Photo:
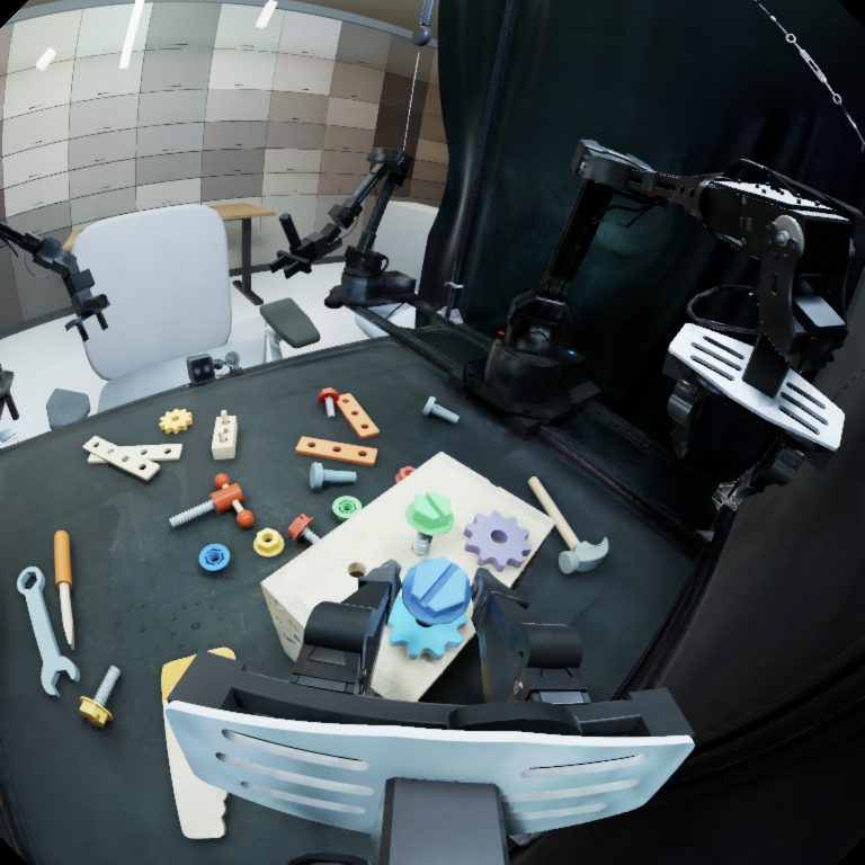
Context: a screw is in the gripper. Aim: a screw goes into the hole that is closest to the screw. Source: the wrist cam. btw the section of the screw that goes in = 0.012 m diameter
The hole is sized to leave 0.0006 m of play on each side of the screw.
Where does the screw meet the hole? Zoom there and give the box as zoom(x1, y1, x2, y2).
zoom(360, 560, 480, 680)
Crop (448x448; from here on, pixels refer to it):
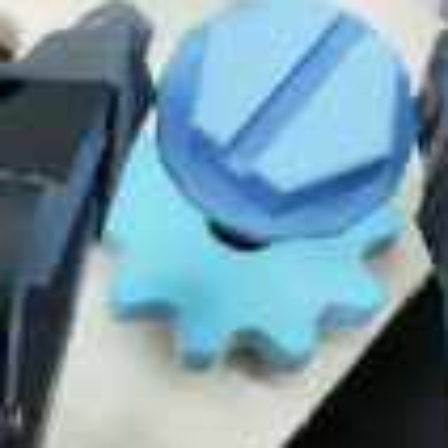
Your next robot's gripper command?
Swing the screw's top 13.0° further from the camera, pivoting on its leading end. Shift the screw 8 mm further from the camera. Then push it straight in.
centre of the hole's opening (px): (245, 216)
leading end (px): (248, 206)
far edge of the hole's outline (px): (255, 185)
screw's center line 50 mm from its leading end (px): (292, 111)
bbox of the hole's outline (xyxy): [205, 183, 284, 251]
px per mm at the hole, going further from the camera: 5.1
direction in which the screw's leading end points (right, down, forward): [-0.12, 0.64, 0.76]
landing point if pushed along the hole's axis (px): (231, 257)
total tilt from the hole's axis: 13.1°
